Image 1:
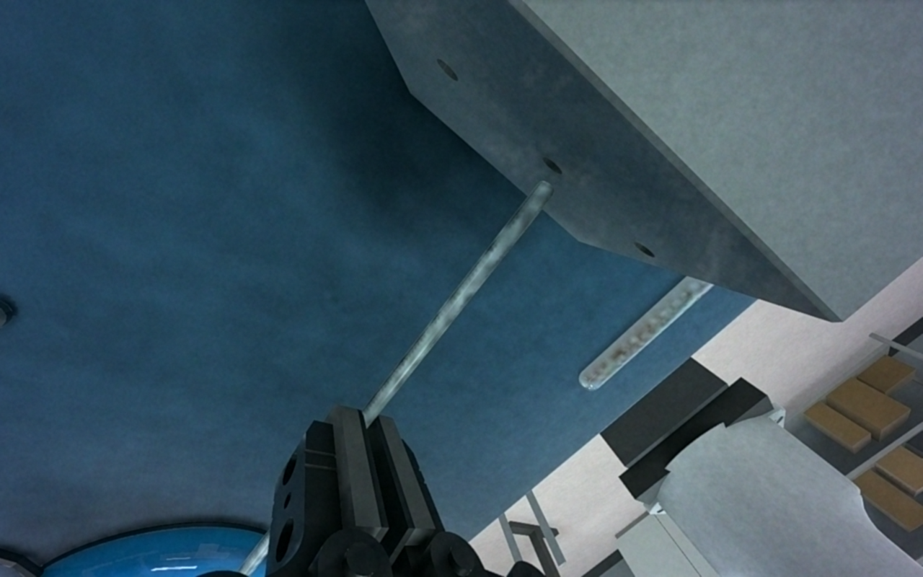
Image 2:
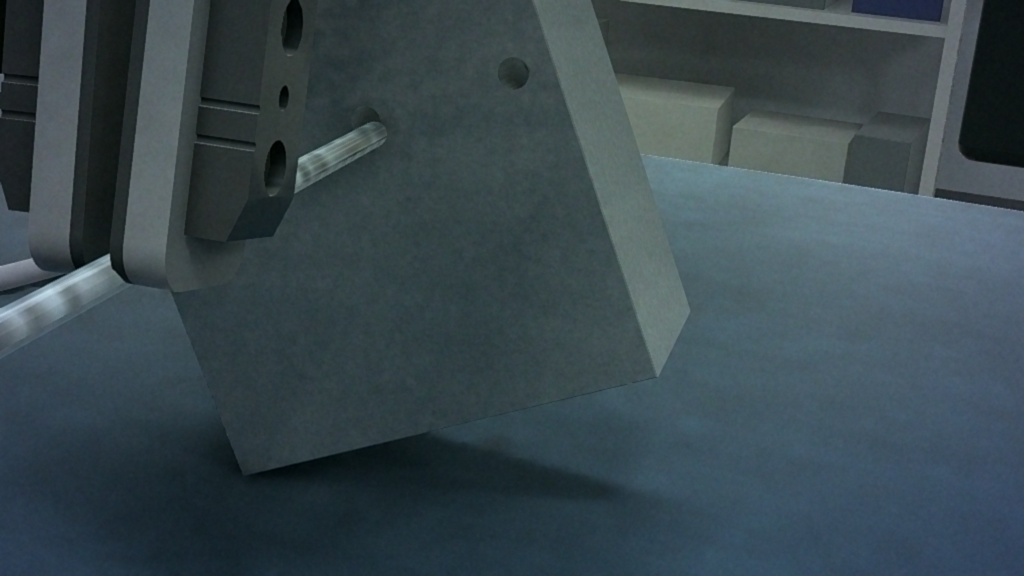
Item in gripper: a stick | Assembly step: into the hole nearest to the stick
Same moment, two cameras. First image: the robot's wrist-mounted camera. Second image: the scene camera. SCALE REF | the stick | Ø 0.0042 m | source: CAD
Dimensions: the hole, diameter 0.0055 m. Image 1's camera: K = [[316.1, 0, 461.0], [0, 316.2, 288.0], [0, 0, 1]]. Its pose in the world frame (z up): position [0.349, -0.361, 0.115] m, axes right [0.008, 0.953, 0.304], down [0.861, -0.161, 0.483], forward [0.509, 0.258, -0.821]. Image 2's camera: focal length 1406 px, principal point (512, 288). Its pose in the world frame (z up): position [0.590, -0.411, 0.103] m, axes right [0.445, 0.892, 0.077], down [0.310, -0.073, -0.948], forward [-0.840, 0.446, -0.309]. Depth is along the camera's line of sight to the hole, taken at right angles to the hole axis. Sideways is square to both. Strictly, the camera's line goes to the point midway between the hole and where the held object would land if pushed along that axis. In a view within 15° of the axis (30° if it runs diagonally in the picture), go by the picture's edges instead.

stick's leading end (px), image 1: (549, 184)
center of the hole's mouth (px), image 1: (552, 165)
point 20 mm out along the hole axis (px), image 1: (491, 238)
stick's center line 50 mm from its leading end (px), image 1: (421, 346)
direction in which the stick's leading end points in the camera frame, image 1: [0.60, -0.77, -0.21]
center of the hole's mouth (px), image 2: (365, 121)
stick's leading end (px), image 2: (377, 132)
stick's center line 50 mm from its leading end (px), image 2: (264, 192)
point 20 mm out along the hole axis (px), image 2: (322, 142)
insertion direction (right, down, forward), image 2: [0.26, -0.28, 0.92]
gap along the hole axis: 2.8 mm
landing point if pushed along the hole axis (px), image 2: (382, 129)
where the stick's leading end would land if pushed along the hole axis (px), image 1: (557, 174)

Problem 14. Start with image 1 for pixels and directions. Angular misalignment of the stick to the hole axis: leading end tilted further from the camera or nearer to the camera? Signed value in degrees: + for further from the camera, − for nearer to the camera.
-0.4

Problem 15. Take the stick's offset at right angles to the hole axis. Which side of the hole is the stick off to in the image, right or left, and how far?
Right, 2.2 mm

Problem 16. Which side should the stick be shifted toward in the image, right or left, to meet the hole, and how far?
Left, 2.2 mm

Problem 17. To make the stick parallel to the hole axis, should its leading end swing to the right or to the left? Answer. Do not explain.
right

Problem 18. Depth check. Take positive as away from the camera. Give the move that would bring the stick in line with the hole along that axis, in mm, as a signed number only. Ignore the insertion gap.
-2.6

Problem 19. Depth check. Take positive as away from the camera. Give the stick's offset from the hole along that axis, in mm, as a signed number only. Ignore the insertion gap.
+2.6

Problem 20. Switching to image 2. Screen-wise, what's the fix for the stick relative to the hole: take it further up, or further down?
Take it further up on the screen.
